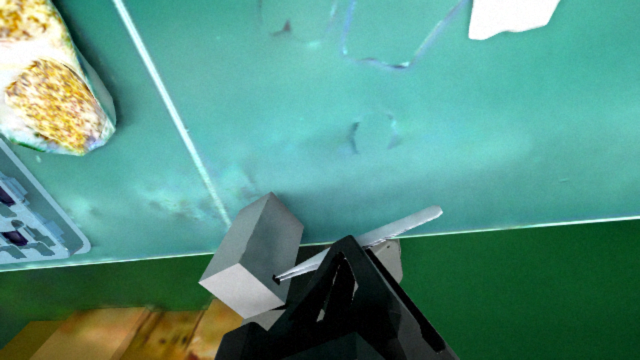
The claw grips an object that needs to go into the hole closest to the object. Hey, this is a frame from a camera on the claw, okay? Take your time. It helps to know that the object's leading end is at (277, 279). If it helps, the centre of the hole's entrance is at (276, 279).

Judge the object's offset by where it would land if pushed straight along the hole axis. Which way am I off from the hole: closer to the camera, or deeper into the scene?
Closer to the camera.

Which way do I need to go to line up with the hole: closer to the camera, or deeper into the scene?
Deeper into the scene.

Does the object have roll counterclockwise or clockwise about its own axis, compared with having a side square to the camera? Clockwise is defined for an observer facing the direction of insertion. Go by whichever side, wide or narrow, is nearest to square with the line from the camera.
clockwise

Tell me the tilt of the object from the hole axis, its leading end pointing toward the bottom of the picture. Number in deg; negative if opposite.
0.5

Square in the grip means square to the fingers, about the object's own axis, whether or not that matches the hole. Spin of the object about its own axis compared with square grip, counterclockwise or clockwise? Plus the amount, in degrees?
Unclear from this view: somewhere between 6.0° counterclockwise and 41.0° counterclockwise. I'd look again from closer, or from another side.

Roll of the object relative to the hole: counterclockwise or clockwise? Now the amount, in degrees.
Unclear from this view: probably between 9.0° clockwise and 26.0° counterclockwise. A closer look or another angle would help.

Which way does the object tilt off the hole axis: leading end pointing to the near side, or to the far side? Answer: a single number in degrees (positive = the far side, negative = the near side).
-1.2
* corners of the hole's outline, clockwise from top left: (273, 273), (280, 280), (279, 286), (271, 279)
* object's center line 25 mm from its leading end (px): (306, 266)
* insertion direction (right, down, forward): [-0.80, 0.45, 0.39]
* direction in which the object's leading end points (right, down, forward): [-0.81, 0.46, 0.37]
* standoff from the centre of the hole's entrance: 3 mm
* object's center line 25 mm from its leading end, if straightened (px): (306, 267)
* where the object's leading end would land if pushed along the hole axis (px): (274, 280)
